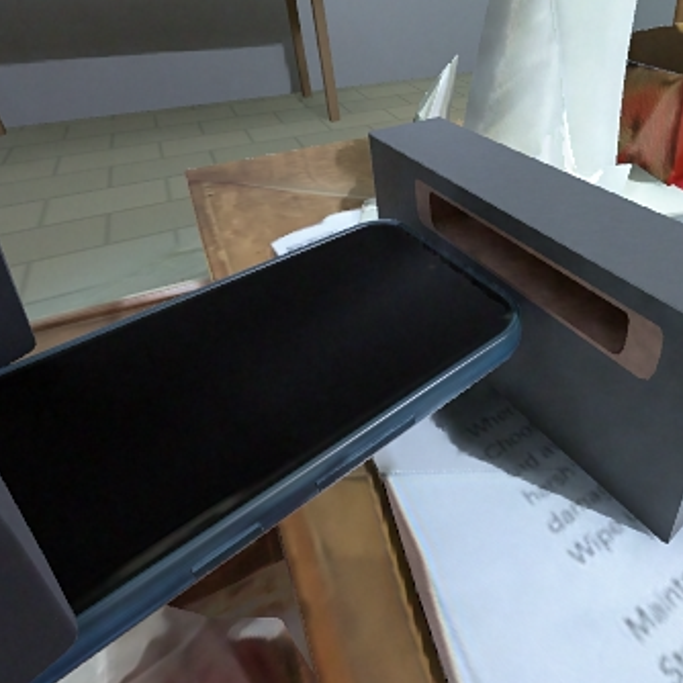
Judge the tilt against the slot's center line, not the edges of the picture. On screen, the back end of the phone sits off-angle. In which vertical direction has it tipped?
Down

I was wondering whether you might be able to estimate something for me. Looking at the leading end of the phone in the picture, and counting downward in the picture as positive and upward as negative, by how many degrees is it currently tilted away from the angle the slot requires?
-4°

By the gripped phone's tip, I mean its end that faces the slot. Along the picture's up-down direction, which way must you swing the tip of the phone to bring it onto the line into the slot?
Downward

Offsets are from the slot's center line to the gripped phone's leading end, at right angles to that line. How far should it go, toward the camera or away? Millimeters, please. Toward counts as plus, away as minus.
+26.8 mm
